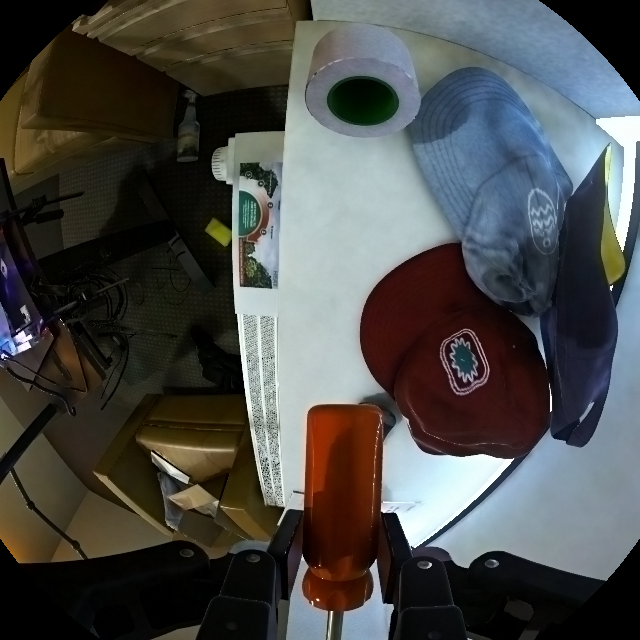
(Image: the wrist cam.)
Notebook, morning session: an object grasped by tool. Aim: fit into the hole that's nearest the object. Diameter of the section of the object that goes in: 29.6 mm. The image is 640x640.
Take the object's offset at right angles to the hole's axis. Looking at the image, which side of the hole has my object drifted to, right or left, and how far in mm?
Left, 1.9 mm
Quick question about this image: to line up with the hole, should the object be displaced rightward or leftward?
It should be displaced rightward.
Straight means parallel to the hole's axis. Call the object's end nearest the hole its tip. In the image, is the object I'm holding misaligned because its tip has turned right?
No
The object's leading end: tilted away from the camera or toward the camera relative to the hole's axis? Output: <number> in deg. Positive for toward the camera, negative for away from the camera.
-17
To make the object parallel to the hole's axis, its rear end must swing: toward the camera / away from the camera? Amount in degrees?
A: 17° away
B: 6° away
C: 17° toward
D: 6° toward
A
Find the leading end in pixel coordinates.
(345, 405)
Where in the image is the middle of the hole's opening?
(362, 102)
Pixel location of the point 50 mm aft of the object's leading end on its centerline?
(341, 525)
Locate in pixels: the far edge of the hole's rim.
(362, 123)
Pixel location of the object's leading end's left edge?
(311, 404)
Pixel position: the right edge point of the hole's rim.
(395, 104)
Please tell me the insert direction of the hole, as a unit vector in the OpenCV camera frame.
[0.07, -1.00, 0.06]
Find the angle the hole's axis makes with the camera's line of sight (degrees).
39°
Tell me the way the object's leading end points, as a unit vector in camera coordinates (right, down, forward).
[0.03, -0.93, 0.36]
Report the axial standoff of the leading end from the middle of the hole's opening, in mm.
151.7 mm
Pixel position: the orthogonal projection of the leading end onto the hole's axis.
(350, 405)
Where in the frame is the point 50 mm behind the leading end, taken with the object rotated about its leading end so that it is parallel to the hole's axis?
(334, 509)
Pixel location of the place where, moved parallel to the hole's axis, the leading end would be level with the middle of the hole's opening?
(359, 101)
